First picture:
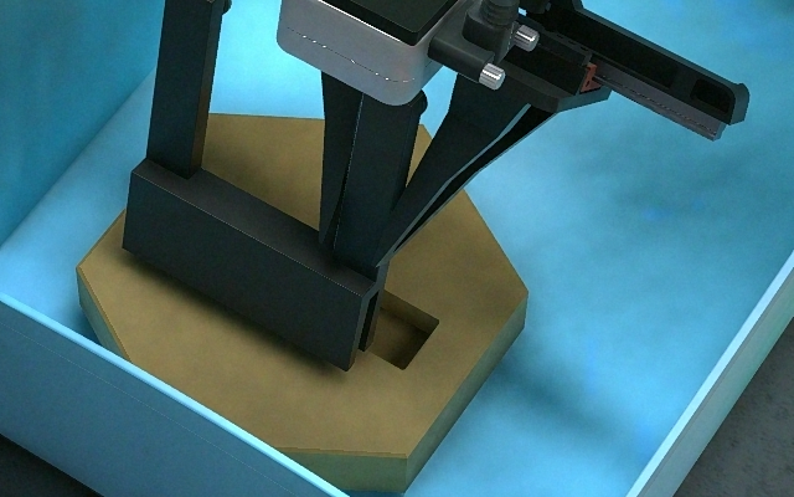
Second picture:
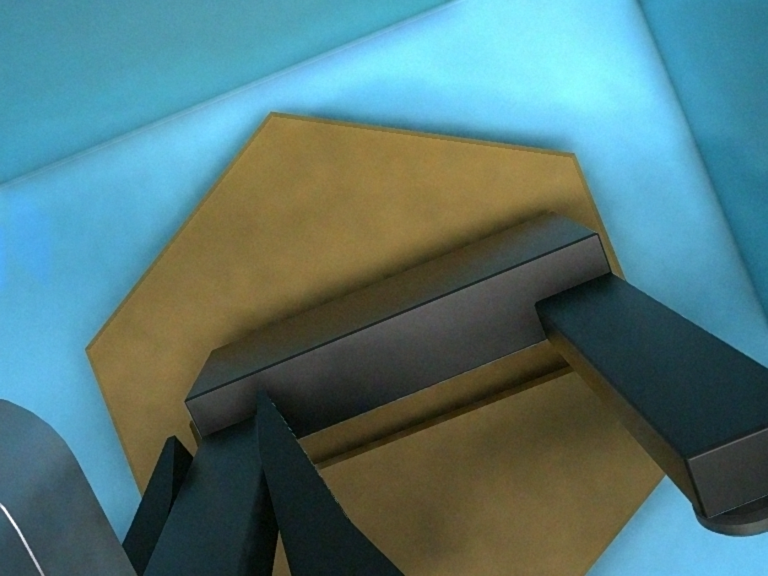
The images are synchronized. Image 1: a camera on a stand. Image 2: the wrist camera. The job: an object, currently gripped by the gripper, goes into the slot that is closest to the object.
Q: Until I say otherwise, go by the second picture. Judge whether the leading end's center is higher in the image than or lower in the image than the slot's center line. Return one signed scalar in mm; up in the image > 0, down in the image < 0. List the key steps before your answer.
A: Leading end at [394, 312], slot at [382, 395]
Gap along the axis ≈ 3.7 mm
Pushed straight in, it lands at [394, 312]
Its miss has a component of 83.4 px up in the image
Scale that way ≈ 4.32 px/mm
Offset = 83.4 / 4.32 = 19.3 mm
Final answer: 19.3
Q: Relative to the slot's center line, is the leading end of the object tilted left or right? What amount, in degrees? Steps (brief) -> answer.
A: Leading end at [394, 312]
50 mm back along its center line: [411, 381]
If it were straight, that would be at [382, 318]
The difference has a component of 28.2 px right
At about 5.91 px/mm, that's 28.2 / 5.91 = 4.8 mm
Its back end leans asin(4.8 / 50) = 6° that way, so its leading end points left
Final answer: 6° left
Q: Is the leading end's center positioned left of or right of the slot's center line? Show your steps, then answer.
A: Leading end at [394, 312], slot at [382, 395]
Gap along the axis ≈ 3.7 mm
Pushed straight in, it lands at [394, 312]
Its miss has a component of 12.5 px right
Scale that way ≈ 4.31 px/mm
Offset = 12.5 / 4.31 = 2.9 mm
Final answer: right
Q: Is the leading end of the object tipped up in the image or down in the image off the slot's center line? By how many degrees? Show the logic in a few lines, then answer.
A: Leading end at [394, 312]
50 mm back along its center line: [411, 381]
If it were straight, that would be at [382, 318]
The difference has a component of 64.0 px down in the image
At about 5.91 px/mm, that's 64.0 / 5.91 = 10.8 mm
Its back end leans asin(10.8 / 50) = 12° that way, so its leading end points up in the image
Final answer: 12° up
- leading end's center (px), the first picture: [246, 295]
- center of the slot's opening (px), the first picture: [302, 278]
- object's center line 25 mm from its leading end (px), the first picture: [255, 239]
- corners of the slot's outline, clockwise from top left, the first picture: [204, 188], [441, 321], [403, 371], [165, 235]
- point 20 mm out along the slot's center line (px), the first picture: [302, 243]
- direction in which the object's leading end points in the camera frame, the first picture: [-0.15, 0.69, 0.71]
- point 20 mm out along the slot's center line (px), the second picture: [377, 406]
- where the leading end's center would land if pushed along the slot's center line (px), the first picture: [246, 301]
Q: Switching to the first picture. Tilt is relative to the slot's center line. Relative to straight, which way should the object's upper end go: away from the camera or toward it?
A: Its upper end should go toward the camera.
